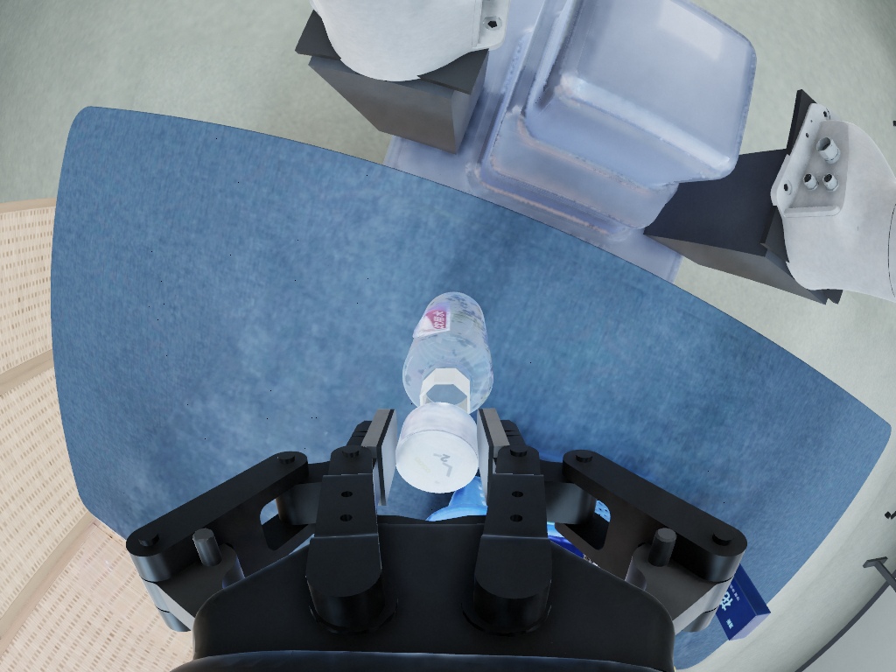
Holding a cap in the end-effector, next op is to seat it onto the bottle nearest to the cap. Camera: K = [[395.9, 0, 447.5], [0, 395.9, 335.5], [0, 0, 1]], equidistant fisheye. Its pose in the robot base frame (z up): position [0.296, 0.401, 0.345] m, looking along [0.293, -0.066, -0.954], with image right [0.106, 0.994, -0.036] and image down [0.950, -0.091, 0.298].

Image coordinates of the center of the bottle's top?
[444, 404]

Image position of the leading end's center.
[440, 433]

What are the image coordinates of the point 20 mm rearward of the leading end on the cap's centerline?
[436, 462]

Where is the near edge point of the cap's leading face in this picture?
[443, 401]

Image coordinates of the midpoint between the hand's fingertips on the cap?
[436, 438]

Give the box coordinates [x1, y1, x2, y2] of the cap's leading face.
[403, 400, 478, 462]

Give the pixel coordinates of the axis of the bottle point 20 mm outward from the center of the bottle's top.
[442, 423]

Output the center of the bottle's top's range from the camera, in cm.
20.4 cm

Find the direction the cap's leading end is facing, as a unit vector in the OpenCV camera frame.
[0.06, -0.37, 0.93]

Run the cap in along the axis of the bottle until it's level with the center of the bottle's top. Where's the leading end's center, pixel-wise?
[443, 398]

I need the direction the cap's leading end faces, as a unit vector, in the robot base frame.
[-0.07, 0.04, -1.00]

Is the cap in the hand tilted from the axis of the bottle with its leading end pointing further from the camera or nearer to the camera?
nearer

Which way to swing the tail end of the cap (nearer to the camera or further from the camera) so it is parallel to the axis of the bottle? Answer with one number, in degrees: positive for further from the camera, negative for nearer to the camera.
-4

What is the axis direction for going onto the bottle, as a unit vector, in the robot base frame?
[0.00, 0.00, -1.00]

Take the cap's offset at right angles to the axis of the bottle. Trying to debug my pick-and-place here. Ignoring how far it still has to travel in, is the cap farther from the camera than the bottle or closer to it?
Closer

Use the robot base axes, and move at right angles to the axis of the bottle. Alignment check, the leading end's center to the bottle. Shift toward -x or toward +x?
+x
